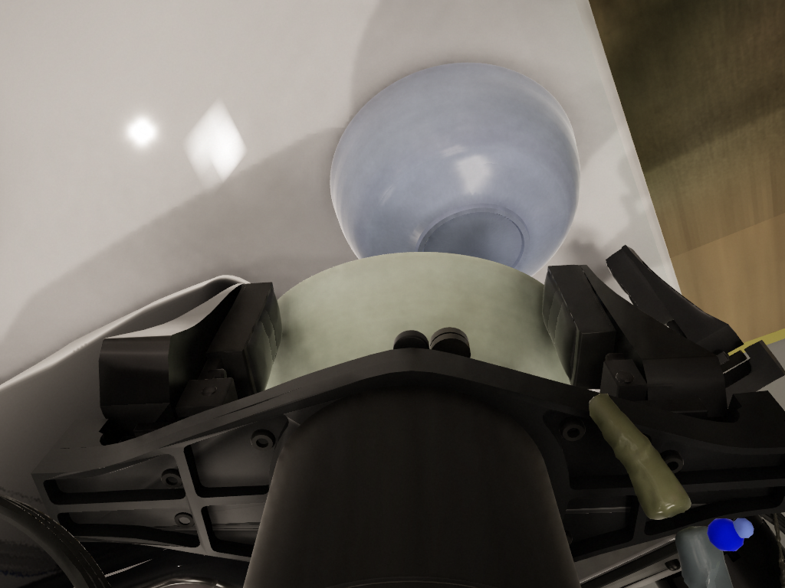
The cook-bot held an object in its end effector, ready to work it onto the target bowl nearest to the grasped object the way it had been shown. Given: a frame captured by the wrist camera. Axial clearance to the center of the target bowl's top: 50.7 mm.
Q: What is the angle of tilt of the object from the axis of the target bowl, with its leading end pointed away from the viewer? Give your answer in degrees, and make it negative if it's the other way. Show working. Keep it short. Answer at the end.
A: Leading end at (415, 355)
10 mm back along its center line: (416, 376)
If it were straight, that would be at (418, 374)
The difference has a component of 1.4 px away from the viewer
At about 1.48 px/mm, that's 1.4 / 1.48 = 0.9 mm
Its rear end leans asin(0.9 / 10) = 5° that way, so its leading end points toward the viewer
Answer: -5

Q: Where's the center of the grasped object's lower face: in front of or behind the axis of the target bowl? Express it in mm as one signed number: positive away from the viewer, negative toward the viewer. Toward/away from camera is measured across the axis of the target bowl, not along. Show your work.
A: Leading end at (415, 355), target bowl at (473, 253)
Gap along the axis ≈ 50.7 mm
Pushed straight on, it lands at (403, 273)
Its miss has a component of 5.5 px away from the viewer
Scale that way ≈ 1.54 px/mm
Offset = 5.5 / 1.54 = 3.6 mm
Answer: +3.6

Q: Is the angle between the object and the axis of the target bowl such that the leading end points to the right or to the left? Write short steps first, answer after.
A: Leading end at (415, 355)
10 mm back along its center line: (416, 376)
If it were straight, that would be at (418, 374)
The difference has a component of 2.3 px to the left
At about 2.44 px/mm, that's 2.3 / 2.44 = 0.9 mm
Its rear end leans asin(0.9 / 10) = 5° that way, so its leading end points to the right
Answer: Right
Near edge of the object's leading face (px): (381, 251)
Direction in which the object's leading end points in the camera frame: [-0.01, -0.78, 0.63]
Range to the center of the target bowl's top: 28.3 cm
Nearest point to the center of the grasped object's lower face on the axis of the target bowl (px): (495, 334)
